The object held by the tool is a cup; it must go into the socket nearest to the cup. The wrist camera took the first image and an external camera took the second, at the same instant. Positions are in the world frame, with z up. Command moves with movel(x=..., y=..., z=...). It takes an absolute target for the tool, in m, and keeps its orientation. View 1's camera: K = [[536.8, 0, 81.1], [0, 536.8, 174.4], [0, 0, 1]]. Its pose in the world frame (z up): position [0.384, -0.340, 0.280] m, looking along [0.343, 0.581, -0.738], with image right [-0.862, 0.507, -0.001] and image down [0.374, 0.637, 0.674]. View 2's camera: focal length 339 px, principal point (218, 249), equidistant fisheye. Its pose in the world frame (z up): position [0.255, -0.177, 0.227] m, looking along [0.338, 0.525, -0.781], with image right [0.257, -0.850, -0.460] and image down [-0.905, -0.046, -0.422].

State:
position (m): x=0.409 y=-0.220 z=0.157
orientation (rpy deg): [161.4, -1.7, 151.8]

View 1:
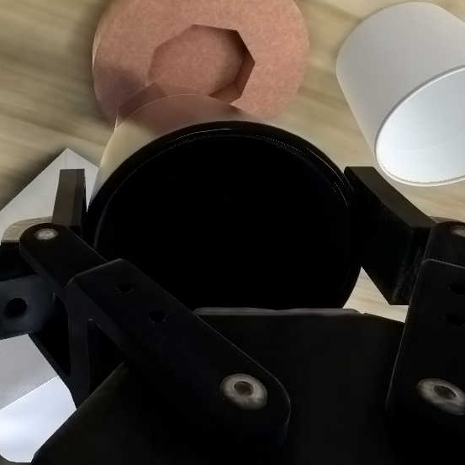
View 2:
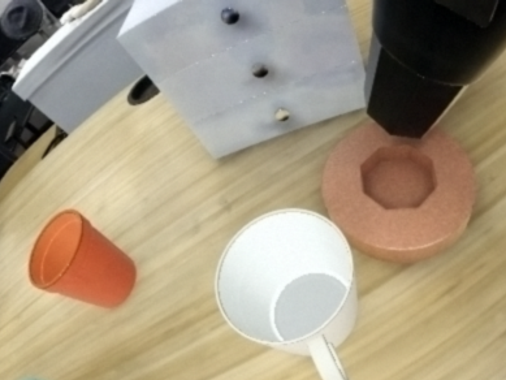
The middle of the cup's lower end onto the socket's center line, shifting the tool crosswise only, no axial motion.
movel(x=0.385, y=-0.215, z=0.157)
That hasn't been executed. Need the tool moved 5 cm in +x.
movel(x=0.459, y=-0.220, z=0.157)
